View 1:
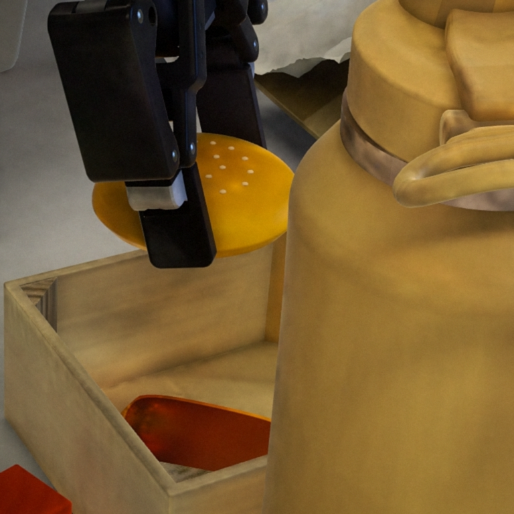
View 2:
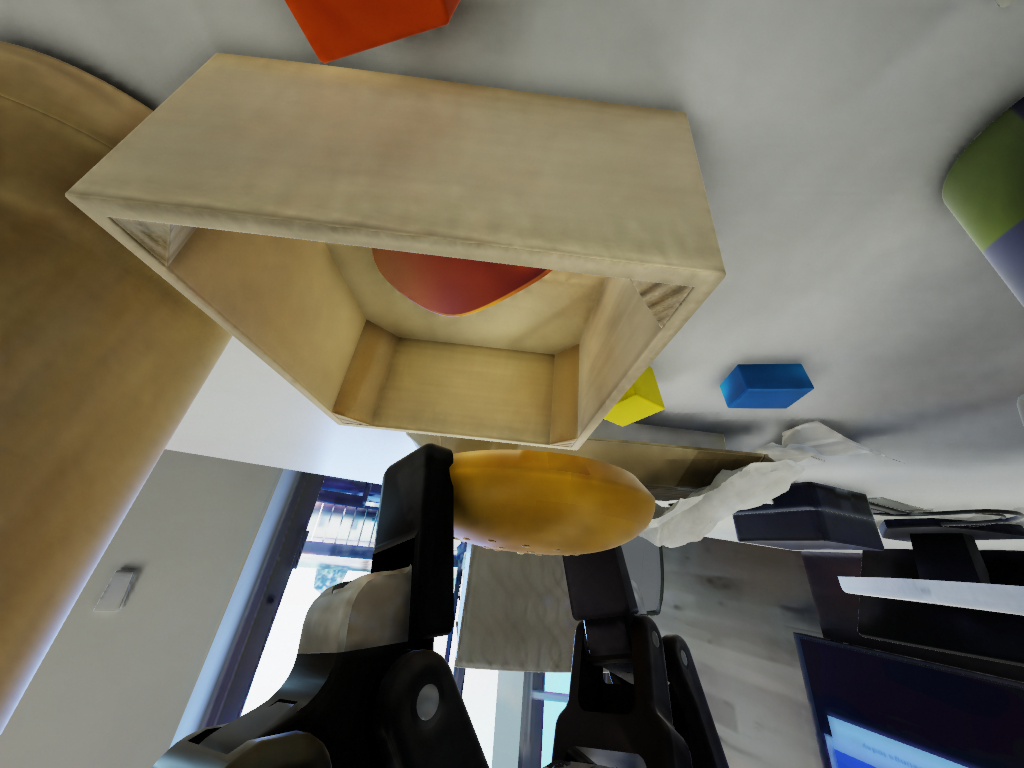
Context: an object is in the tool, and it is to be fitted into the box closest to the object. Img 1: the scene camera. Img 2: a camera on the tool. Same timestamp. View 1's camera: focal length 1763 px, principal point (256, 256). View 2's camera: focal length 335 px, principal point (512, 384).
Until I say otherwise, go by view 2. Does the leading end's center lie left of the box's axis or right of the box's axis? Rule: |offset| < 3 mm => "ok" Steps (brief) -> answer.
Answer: Leading end at (529, 480), box at (443, 383)
Gap along the axis ≈ 32.5 mm
Pushed straight in, it lands at (535, 388)
Its miss has a component of 91.8 px right
Scale that way ≈ 2.73 px/mm
Offset = 91.8 / 2.73 = 33.6 mm
So: right
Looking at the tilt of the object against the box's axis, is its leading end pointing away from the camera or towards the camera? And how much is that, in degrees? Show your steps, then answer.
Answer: If it were straight, the object would be seen about 79° from end-on
It's seen about 79° from end-on
Its tail end leans 79 - 79 = 0°
So: 0°
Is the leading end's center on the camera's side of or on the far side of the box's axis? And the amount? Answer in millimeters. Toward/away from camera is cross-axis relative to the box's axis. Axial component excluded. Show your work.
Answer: View 2: leading end at (529, 480), box at (443, 383)
View 1: leading end at (197, 210), box at (249, 332)
Let g be the gap along the axis, d the offset away from view 2's camera, and s the offset to the right in view 2
s ≈ 33.6 mm
In view 2 it looks 24.7 mm out along the axis: 0.91 g + 0.42 d - 0.06 s = 24.7
In view 1 it looks -21.8 mm across the axis (right is positive): 0.88 d - 0.48 s = -21.8
Solving: g = 32.3 mm, d = -6.4 mm
So: camera's side, 6.4 mm
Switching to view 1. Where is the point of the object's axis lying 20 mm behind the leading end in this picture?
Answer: (198, 161)
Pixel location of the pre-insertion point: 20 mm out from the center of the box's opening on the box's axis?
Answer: (253, 285)
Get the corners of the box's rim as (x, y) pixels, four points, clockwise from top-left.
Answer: (16, 284), (308, 213), (495, 383), (175, 483)
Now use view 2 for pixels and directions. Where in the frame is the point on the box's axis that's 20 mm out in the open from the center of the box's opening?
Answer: (432, 435)
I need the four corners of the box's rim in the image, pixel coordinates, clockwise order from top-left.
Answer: (106, 216), (701, 285), (570, 447), (341, 422)
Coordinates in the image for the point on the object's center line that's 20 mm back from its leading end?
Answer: (525, 550)
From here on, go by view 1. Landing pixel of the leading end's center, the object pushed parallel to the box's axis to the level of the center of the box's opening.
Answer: (192, 287)
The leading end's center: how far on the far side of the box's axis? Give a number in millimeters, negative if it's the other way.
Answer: 26.7
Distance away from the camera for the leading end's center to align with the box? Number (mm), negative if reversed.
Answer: -26.7
